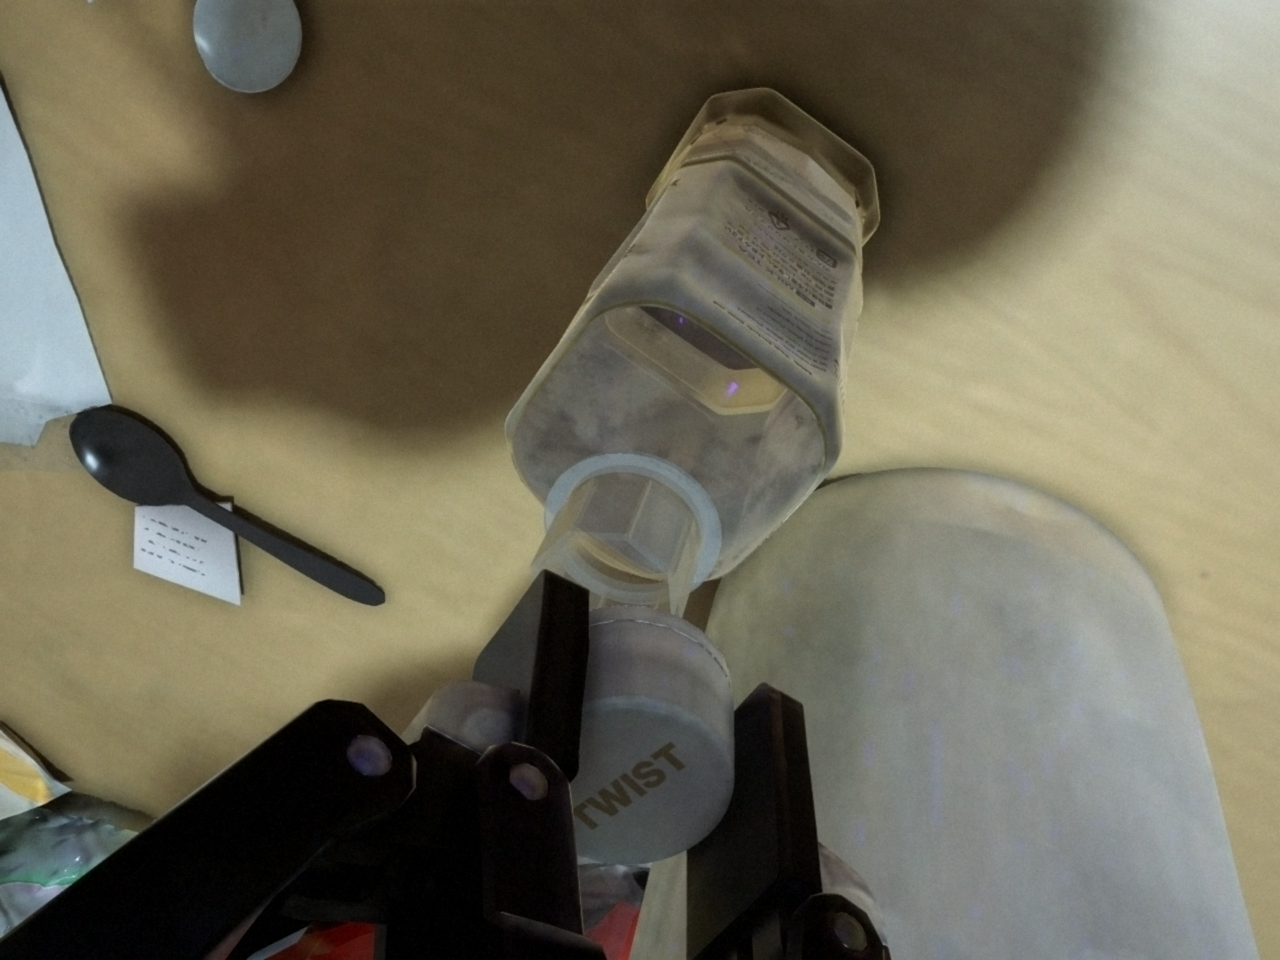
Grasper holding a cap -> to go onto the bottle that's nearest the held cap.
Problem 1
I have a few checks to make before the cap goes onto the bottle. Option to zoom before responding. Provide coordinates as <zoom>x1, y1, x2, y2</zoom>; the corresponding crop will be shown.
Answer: <zoom>410, 440, 850, 880</zoom>
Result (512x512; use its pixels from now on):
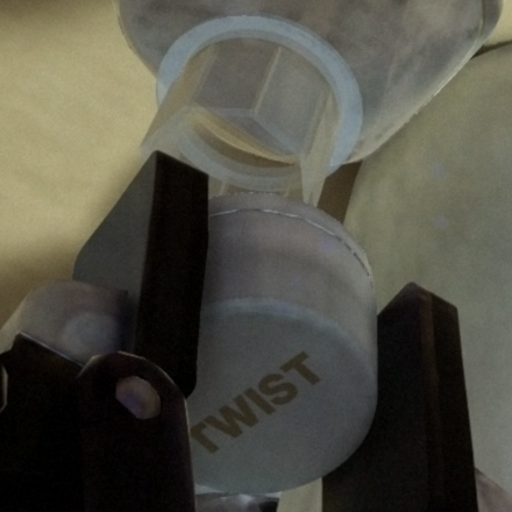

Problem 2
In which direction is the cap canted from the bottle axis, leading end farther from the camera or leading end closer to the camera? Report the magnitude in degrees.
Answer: 7° farther

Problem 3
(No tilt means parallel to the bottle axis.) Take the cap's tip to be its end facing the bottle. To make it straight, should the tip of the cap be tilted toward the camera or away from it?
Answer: The tip should be tilted 7° toward the camera.

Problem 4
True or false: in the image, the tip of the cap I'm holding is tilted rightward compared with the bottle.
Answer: False
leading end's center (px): (251, 295)
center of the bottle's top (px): (226, 180)
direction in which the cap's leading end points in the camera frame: [-0.02, -0.46, 0.89]
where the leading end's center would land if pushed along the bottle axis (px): (285, 194)
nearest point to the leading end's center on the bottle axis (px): (186, 280)
